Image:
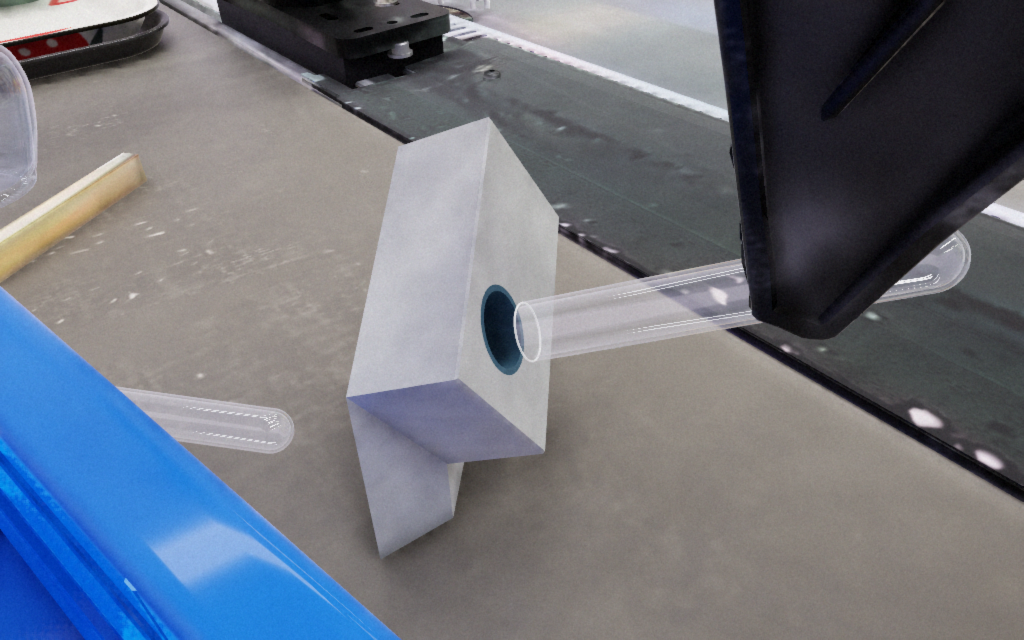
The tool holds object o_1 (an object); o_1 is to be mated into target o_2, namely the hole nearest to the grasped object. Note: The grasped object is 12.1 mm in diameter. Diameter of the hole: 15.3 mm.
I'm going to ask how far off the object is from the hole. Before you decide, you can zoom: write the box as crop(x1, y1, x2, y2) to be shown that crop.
crop(400, 150, 730, 480)
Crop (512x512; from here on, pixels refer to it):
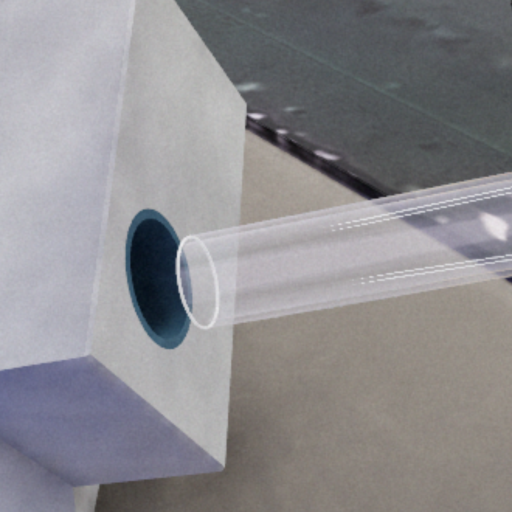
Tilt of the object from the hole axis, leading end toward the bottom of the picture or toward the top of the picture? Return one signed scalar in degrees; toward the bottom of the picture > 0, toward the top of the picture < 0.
0
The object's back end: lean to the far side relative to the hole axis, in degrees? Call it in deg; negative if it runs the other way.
1
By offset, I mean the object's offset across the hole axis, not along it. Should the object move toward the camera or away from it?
toward
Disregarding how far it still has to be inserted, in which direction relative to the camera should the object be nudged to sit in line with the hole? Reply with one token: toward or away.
toward
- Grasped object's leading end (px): x=197, y=282
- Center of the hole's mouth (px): x=160, y=278
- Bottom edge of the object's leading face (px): x=206, y=329
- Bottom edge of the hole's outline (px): x=171, y=339
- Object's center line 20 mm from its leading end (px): x=347, y=254
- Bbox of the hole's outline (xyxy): [130, 218, 188, 339]
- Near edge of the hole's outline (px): x=132, y=283
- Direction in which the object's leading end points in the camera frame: [-0.89, 0.17, 0.41]
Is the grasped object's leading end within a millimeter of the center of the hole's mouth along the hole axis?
No
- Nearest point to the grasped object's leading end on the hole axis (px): x=180, y=274
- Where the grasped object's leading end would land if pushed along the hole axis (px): x=177, y=286
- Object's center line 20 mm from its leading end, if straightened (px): x=347, y=254
